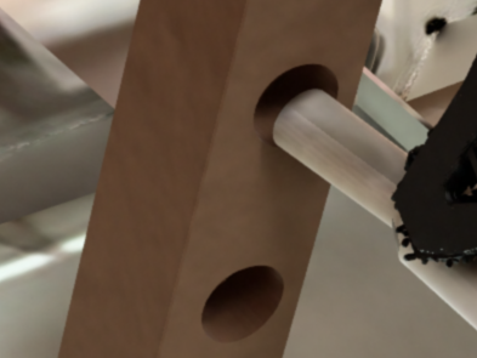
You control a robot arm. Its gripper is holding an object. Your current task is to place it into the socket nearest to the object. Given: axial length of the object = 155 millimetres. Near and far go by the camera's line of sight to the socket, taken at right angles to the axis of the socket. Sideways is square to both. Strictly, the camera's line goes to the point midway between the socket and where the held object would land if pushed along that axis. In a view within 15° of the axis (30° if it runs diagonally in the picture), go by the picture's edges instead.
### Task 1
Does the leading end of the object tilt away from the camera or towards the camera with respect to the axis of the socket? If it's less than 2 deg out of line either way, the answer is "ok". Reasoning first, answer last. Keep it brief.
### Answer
If it were straight, the object would be seen about 48° from end-on
It's seen about 54° from end-on
Its back end leans 54 - 48 = 6° away from the camera, so its leading end points towards the camera
=> towards
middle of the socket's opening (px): (296, 104)
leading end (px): (300, 117)
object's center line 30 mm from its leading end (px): (385, 187)
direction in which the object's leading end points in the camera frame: [-0.64, -0.51, 0.58]
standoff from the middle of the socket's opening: 2.8 mm
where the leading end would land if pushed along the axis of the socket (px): (294, 111)
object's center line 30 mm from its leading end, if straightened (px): (374, 185)
